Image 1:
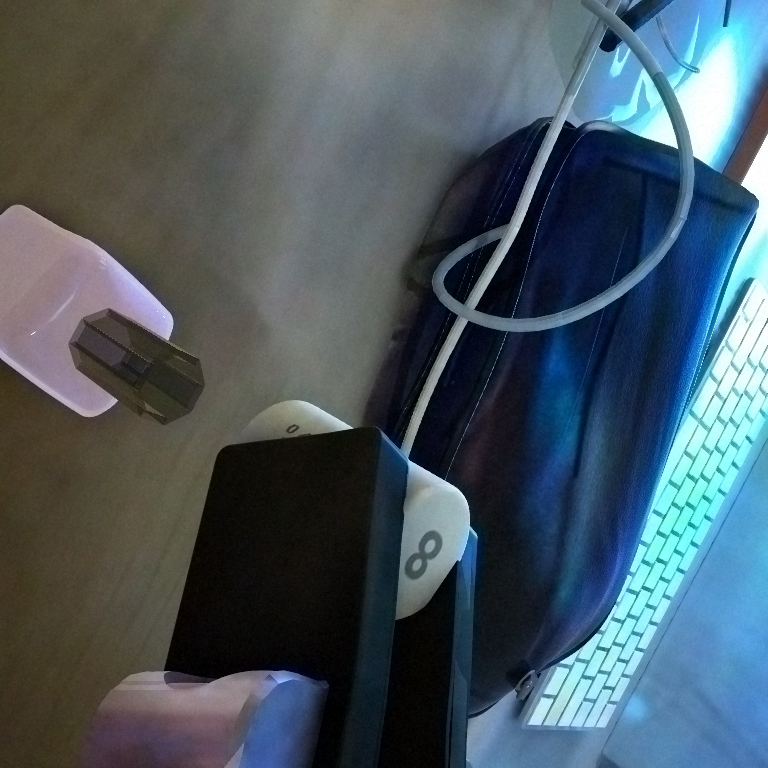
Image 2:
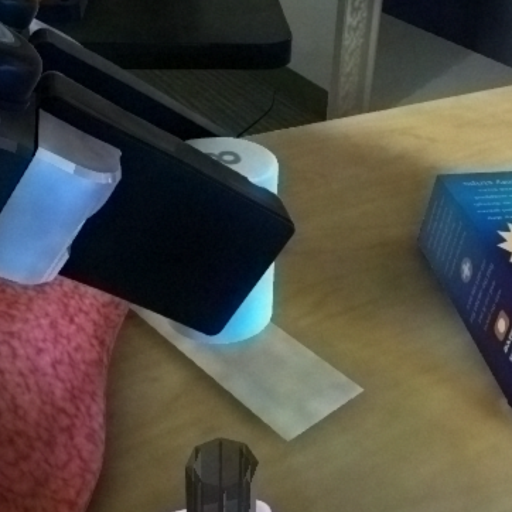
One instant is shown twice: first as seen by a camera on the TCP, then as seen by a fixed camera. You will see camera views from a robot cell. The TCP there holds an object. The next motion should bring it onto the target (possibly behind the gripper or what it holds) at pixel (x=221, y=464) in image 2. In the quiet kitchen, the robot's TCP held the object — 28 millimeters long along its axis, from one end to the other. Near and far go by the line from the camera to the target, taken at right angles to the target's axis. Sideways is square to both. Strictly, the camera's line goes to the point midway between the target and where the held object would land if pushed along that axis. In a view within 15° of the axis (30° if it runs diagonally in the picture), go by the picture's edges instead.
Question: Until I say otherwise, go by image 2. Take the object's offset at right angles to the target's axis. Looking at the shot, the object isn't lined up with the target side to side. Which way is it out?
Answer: Left

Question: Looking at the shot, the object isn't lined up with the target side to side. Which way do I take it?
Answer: Right

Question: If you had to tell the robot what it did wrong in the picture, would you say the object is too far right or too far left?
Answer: I'd say it's too far left.

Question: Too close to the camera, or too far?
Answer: Too far.

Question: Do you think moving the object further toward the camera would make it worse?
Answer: No

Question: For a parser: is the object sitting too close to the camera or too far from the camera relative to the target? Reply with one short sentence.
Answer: It is too far from the camera.
